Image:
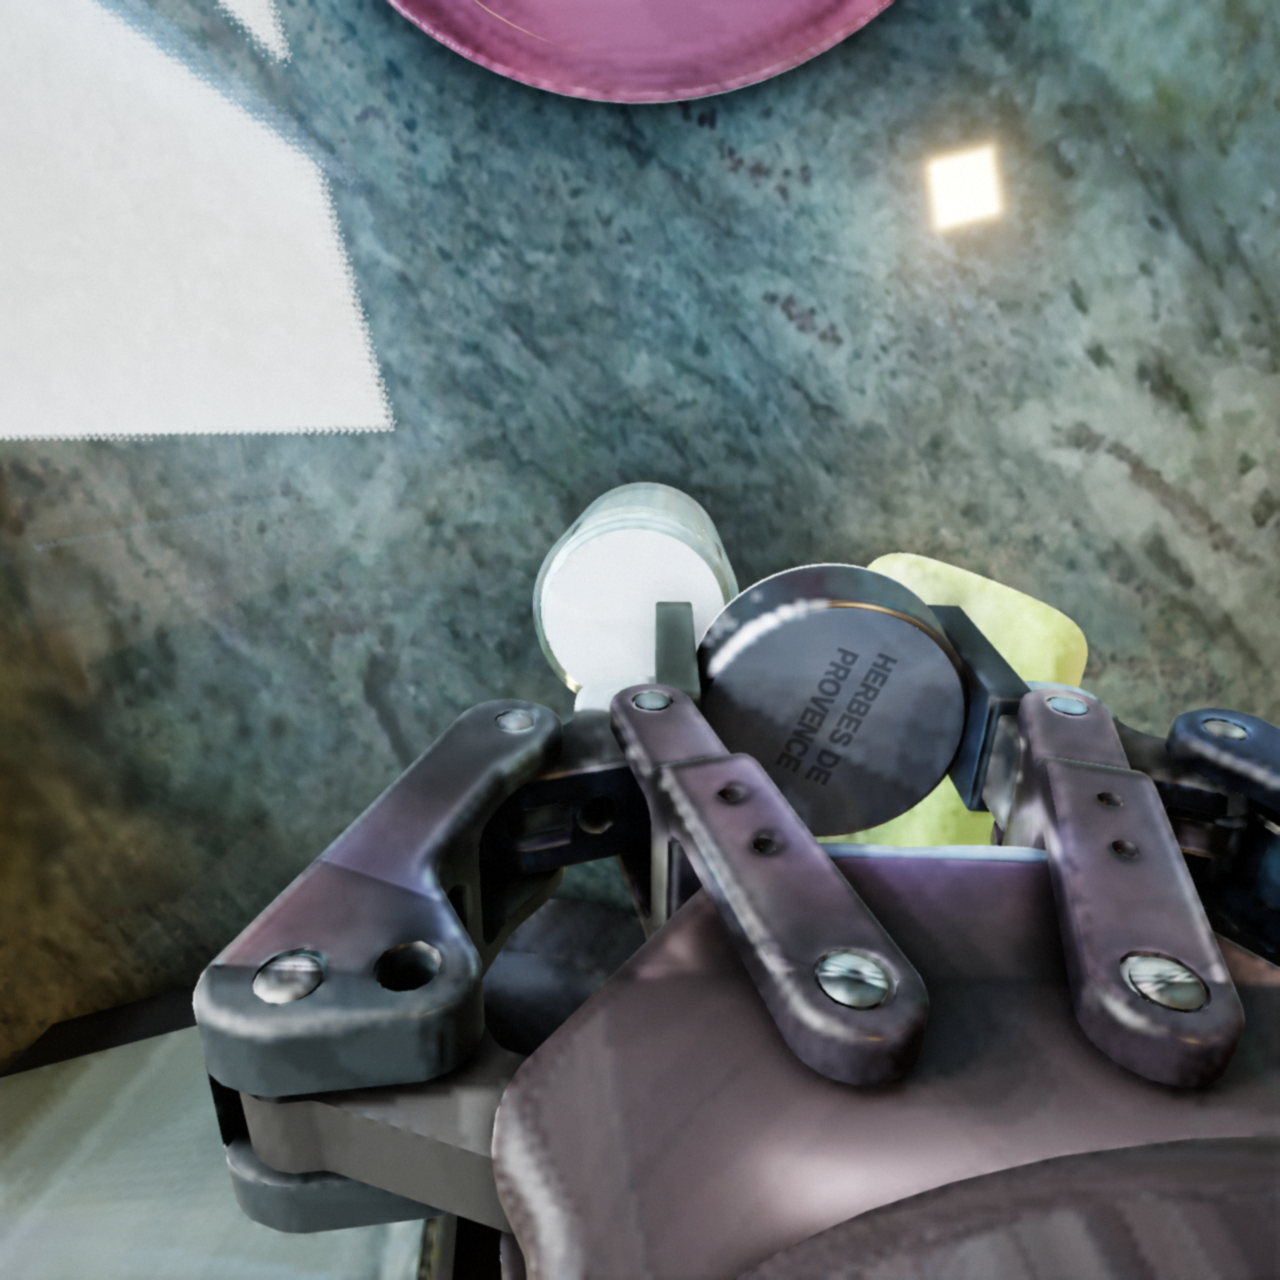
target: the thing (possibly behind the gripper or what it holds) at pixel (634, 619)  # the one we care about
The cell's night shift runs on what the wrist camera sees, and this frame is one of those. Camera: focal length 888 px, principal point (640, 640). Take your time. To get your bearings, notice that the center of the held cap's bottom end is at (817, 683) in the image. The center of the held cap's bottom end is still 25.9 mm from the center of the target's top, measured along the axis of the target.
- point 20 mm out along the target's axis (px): (630, 642)
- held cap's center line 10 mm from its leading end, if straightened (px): (828, 700)
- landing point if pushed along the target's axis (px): (796, 647)

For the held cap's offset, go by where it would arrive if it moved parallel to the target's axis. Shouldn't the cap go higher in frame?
Yes

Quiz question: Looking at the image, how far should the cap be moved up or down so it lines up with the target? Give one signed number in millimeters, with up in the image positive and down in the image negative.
+5.6 mm

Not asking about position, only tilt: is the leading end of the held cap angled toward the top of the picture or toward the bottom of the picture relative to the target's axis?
up
